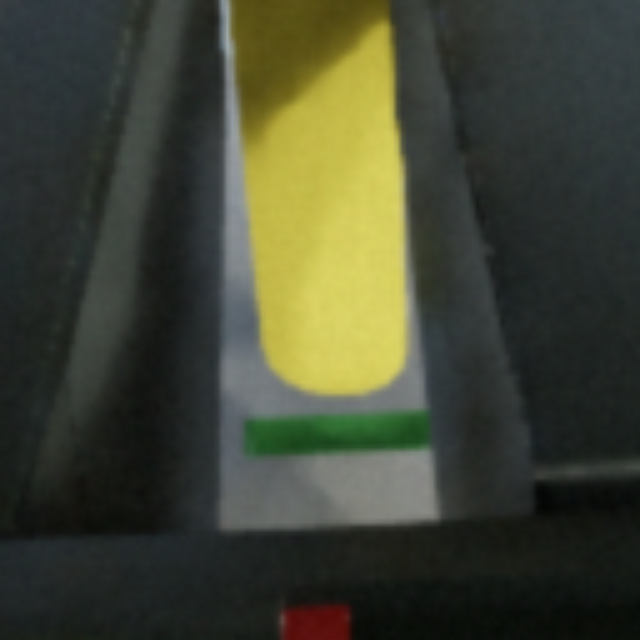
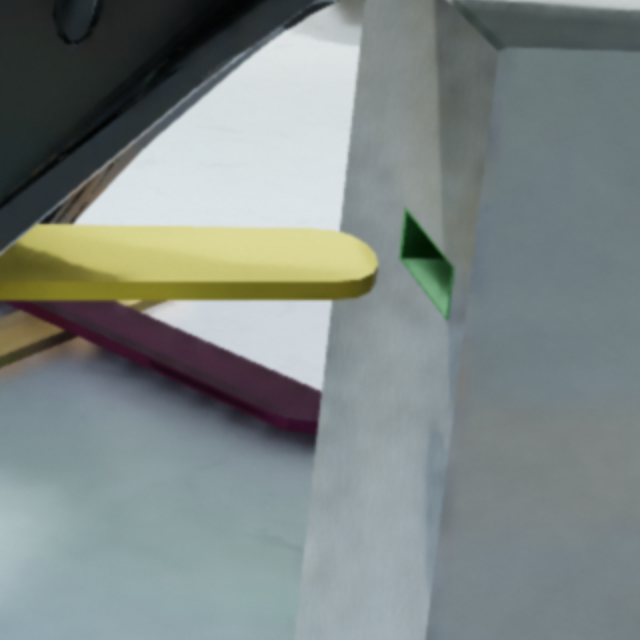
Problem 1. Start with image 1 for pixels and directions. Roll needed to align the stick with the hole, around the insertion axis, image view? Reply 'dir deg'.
ccw 4
